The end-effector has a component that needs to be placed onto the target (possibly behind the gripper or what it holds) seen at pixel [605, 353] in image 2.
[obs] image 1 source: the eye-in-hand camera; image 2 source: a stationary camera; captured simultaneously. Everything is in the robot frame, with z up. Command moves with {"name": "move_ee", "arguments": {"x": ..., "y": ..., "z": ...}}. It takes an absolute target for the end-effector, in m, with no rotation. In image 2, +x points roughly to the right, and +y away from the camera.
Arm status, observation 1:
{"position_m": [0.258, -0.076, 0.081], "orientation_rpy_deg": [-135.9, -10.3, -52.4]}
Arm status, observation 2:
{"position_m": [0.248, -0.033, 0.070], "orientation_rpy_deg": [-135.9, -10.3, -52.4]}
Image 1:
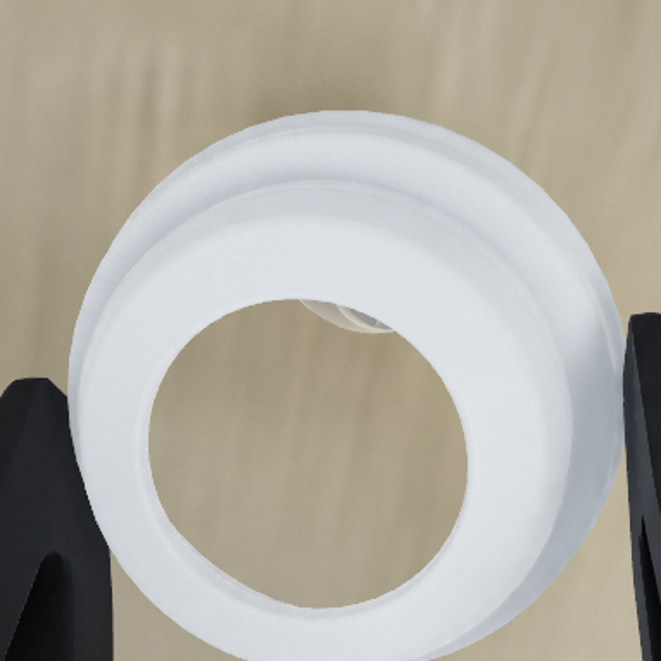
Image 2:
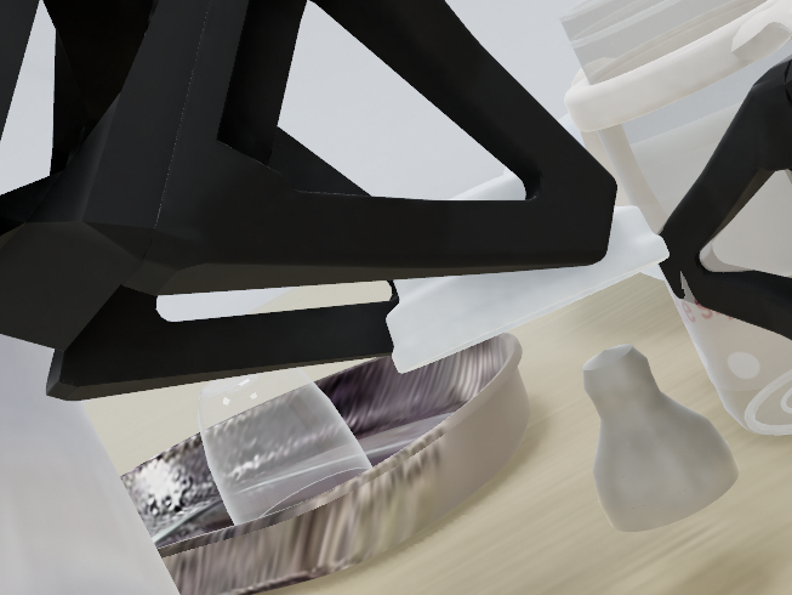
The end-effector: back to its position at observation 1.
{"name": "move_ee", "arguments": {"x": 0.258, "y": -0.076, "z": 0.081}}
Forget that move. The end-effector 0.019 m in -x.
{"name": "move_ee", "arguments": {"x": 0.229, "y": -0.033, "z": 0.070}}
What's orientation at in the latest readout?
[-135.9, -10.3, -52.4]
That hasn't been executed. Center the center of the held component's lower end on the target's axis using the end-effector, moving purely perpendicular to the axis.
{"name": "move_ee", "arguments": {"x": 0.257, "y": -0.033, "z": 0.070}}
